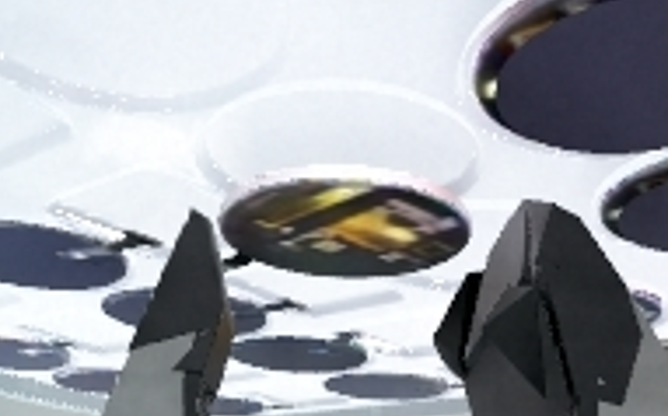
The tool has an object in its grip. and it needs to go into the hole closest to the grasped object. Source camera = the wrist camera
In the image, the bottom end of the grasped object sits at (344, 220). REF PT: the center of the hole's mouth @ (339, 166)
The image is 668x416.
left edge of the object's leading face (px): (220, 216)
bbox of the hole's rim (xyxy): [198, 90, 483, 222]
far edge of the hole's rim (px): (337, 222)
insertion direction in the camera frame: [0.04, -0.83, 0.55]
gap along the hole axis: 4.7 mm
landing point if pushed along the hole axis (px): (344, 197)
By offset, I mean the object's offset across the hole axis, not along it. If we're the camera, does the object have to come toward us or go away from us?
toward us
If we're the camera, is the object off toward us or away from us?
away from us
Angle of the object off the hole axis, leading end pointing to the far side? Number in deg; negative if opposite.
+0.2
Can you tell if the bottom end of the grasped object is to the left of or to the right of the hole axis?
right
